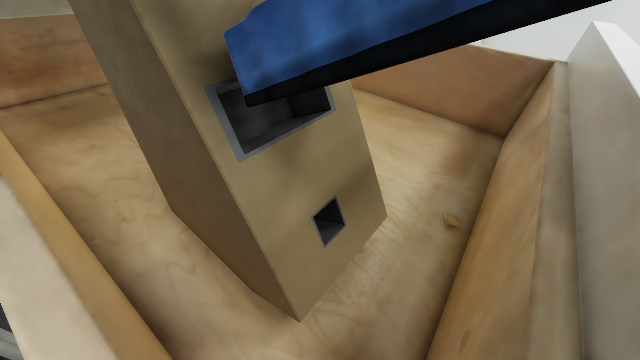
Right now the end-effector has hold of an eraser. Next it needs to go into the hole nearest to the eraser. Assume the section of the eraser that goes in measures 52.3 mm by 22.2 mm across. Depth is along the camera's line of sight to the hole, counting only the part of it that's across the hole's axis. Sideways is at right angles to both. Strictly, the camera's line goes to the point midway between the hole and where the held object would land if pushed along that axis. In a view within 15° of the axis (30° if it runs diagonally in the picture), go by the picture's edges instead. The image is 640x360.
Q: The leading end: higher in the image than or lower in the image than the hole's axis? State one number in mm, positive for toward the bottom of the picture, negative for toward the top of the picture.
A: -12.1

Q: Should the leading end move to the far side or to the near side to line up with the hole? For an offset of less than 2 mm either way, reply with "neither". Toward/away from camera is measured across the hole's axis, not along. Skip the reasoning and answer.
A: neither

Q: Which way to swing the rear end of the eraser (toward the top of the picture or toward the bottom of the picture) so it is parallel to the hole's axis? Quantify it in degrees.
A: 1.0 degrees up

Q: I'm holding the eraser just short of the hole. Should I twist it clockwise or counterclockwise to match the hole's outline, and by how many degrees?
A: Counterclockwise, 4.5 degrees.

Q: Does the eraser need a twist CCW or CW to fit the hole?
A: It needs a 4.5° twist CCW.

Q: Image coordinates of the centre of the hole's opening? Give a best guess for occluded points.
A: (283, 101)

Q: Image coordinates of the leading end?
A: (287, 65)

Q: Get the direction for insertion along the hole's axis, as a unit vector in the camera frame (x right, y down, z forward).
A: [-0.70, -0.03, 0.71]

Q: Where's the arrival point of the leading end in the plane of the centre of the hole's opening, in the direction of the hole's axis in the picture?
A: (272, 72)

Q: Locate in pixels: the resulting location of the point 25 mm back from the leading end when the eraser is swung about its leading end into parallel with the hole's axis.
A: (335, 42)

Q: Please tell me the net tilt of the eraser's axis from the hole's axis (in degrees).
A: 1.2
